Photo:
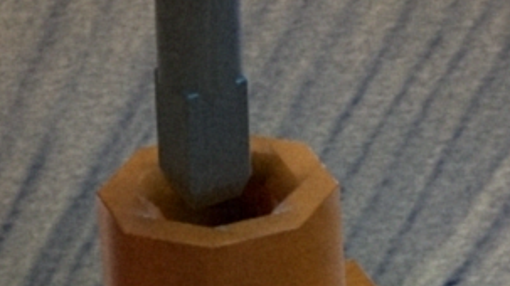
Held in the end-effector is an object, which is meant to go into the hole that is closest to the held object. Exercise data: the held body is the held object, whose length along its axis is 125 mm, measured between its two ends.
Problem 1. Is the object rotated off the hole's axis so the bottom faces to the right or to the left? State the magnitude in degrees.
2° left
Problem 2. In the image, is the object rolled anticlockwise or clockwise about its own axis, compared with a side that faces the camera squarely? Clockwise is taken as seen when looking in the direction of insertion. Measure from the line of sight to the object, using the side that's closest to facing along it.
anticlockwise
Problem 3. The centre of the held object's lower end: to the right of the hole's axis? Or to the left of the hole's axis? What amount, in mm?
1.4 mm left
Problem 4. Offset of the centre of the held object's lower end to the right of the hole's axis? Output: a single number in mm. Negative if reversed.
-1.4
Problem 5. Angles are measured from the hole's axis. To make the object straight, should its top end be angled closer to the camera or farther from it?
It should be angled farther from the camera.
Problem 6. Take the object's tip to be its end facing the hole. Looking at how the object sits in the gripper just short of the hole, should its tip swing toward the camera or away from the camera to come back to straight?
Its tip should swing 3° toward the camera.
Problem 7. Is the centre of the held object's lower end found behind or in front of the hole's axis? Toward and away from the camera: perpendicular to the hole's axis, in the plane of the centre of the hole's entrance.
in front
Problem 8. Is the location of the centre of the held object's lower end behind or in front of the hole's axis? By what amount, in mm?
3.1 mm in front
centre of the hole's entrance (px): (217, 186)
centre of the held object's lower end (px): (205, 192)
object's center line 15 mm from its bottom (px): (200, 80)
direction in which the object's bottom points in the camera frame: [0.04, 0.83, 0.56]
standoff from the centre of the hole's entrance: 1.1 mm
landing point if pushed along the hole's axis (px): (206, 200)
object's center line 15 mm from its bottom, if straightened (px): (196, 76)
